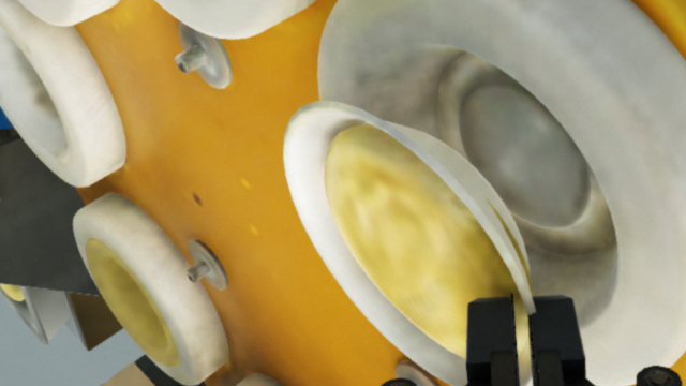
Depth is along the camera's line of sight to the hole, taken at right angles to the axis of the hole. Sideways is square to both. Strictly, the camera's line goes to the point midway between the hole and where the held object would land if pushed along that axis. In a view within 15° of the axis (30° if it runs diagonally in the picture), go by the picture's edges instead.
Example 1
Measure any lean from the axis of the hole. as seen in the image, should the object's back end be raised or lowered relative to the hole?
it should be raised.
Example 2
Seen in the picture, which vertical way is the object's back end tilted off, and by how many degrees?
Down, 2°
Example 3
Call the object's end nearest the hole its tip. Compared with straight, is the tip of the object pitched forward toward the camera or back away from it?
The tip is pitched forward toward the camera.
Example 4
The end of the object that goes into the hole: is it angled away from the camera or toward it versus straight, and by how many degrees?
Toward the camera, 3°
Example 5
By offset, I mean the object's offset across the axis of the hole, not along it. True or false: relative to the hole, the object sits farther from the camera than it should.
True
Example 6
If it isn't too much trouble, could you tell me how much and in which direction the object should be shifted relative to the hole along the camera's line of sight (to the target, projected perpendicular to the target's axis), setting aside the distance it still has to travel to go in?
9 mm toward the camera
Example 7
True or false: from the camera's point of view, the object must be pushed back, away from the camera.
False
